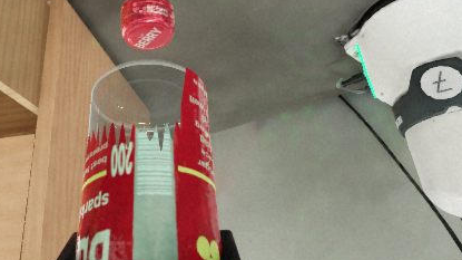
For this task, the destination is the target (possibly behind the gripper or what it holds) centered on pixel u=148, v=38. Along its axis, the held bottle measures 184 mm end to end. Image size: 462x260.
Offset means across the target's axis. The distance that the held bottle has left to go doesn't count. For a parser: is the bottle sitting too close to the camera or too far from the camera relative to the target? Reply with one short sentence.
It is too close to the camera.

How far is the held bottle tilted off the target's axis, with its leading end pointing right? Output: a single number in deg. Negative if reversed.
1

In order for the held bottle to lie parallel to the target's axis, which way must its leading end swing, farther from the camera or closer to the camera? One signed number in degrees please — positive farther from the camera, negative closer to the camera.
-12

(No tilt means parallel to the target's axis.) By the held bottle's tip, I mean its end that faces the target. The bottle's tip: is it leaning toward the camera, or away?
away

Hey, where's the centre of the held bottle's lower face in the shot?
(149, 92)

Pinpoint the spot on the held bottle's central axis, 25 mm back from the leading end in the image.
(148, 137)

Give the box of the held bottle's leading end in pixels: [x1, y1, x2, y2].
[96, 56, 201, 121]

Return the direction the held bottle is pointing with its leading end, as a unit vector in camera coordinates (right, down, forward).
[-0.02, -0.80, 0.60]

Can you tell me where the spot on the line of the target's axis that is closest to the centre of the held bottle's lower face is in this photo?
(149, 94)

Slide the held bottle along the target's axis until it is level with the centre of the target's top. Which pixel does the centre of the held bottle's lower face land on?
(147, 35)

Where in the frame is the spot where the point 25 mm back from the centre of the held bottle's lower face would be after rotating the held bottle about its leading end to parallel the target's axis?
(150, 142)

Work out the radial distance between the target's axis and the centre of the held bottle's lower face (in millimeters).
2.5
